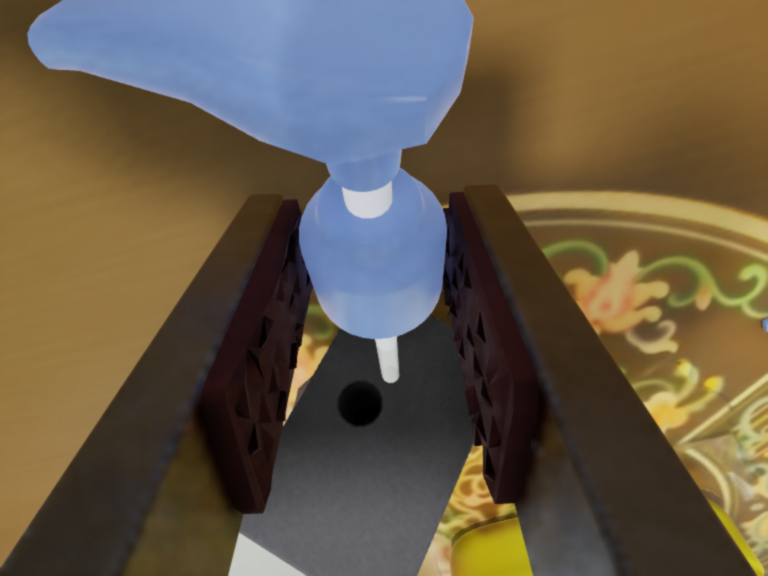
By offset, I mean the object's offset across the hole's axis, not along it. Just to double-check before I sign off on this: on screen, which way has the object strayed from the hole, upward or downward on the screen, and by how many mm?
Upward, 7.0 mm
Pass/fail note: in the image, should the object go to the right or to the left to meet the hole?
To the left
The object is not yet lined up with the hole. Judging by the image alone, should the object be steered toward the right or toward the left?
Toward the left
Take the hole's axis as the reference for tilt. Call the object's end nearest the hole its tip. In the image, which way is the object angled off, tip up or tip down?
Tip down
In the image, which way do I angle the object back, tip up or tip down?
Tip up
